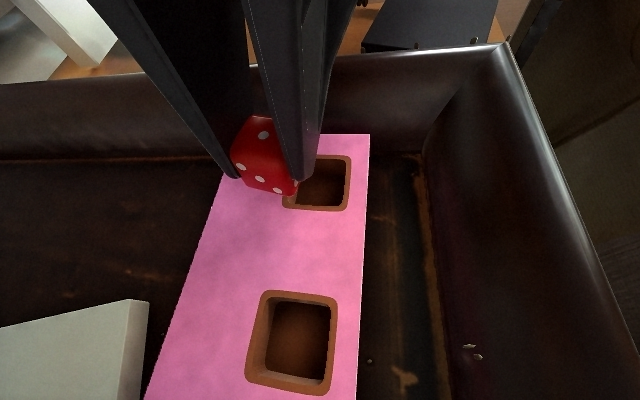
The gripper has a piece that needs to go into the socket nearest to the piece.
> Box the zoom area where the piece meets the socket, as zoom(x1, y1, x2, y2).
zoom(170, 70, 390, 290)
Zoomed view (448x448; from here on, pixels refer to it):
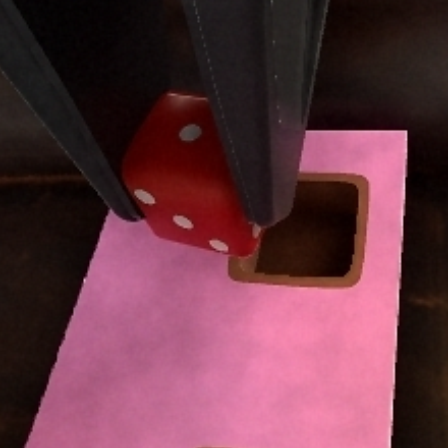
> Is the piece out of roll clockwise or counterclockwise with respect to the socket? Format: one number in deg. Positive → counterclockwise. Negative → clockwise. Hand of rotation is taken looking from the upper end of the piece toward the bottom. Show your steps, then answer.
Across its bottom, its midline runs from (177, 201) to (272, 222)
Matched to the socket, that would run from (174, 209) to (275, 213)
So it's rolled about 11° clockwise
Final answer: -11
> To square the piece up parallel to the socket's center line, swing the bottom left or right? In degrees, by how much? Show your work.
Bottom at (224, 211)
10 mm back along its center line: (202, 162)
If it were straight, that would be at (201, 165)
The difference has a component of 2.8 px right
At about 8.25 px/mm, that's 2.8 / 8.25 = 0.3 mm
Its upper end leans asin(0.3 / 10) = 2° that way, so its bottom points left
Final answer: 2° right
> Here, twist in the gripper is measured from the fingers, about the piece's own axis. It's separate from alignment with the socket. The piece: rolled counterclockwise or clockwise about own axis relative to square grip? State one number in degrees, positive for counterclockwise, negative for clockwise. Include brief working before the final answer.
Across its bottom, its midline runs from (177, 201) to (272, 222)
Square in the fingers, that would run from (174, 210) to (275, 212)
So it's rolled about 12° clockwise
Final answer: -12
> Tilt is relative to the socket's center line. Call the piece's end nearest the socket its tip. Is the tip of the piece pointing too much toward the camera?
Yes
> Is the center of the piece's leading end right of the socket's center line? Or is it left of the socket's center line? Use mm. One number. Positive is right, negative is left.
-9.6
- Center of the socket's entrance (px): (299, 225)
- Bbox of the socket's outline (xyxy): [235, 179, 360, 279]
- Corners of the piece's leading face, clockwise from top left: (199, 163), (291, 181), (252, 266), (154, 242)
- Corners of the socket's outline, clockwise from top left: (255, 179), (360, 181), (350, 279), (235, 272)
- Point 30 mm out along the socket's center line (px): (257, 75)
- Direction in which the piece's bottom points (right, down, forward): [0.12, 0.51, 0.85]
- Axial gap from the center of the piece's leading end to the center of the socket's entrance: 10.0 mm
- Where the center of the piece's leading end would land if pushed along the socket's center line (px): (241, 247)
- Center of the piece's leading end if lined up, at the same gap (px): (289, 187)
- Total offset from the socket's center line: 9.6 mm
